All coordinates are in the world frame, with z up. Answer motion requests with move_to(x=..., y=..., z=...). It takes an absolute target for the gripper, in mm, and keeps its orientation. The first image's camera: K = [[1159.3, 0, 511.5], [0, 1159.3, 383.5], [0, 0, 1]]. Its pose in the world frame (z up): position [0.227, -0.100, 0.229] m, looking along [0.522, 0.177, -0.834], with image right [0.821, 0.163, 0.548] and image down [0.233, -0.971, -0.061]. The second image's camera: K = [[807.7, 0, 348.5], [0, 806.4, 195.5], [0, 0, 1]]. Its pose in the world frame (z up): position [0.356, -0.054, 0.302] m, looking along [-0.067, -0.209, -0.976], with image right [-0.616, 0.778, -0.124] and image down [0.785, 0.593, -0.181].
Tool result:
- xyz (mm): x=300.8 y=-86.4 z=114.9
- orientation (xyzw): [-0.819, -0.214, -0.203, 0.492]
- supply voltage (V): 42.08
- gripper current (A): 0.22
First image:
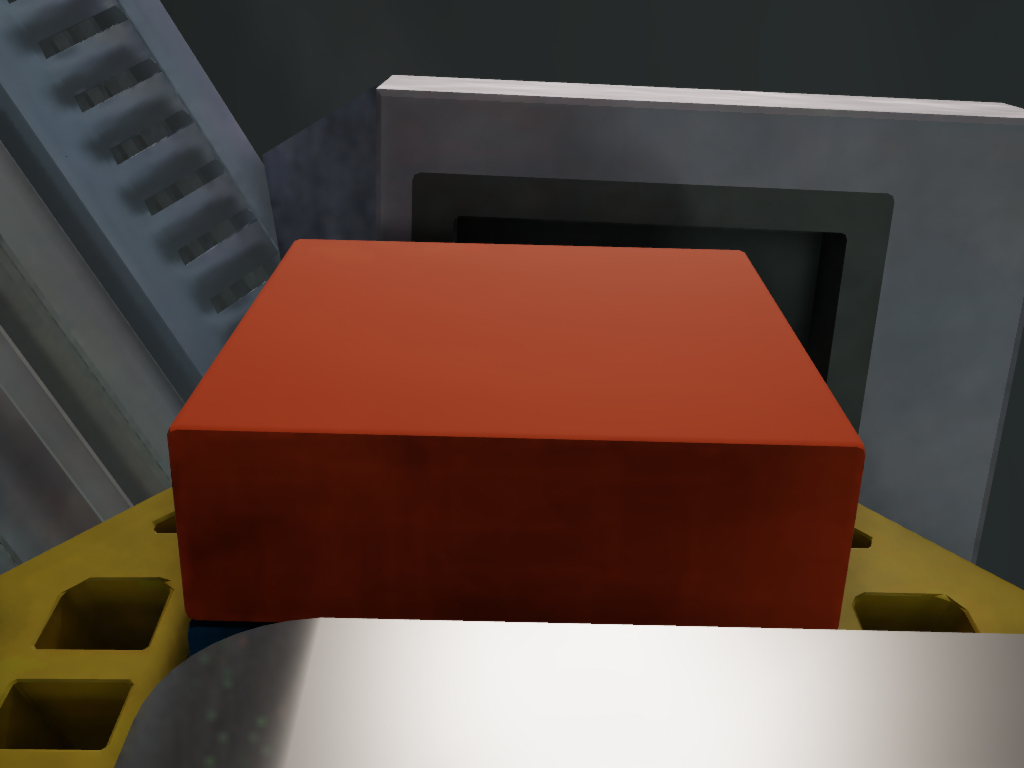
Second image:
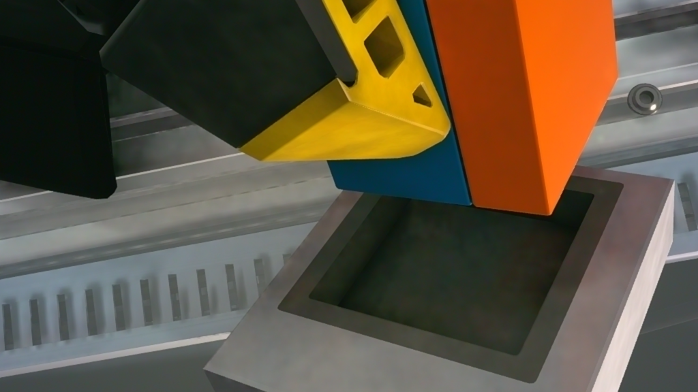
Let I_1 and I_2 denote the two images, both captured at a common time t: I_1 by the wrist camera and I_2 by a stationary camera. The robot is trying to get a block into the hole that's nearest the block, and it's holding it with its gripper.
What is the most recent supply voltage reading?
42.08 V
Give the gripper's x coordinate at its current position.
300.8 mm
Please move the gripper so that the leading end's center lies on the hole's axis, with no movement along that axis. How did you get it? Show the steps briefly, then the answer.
Now at x=300.8 y=-86.4 z=114.9
Move by x=16.4 y=0.0 z=9.0
x: 300.8 + 16.4 = 317.2
y: -86.4 + 0.0 = -86.4
z: 114.9 + 9.0 = 123.9
Answer: move_to(x=317.2, y=-86.4, z=123.9)
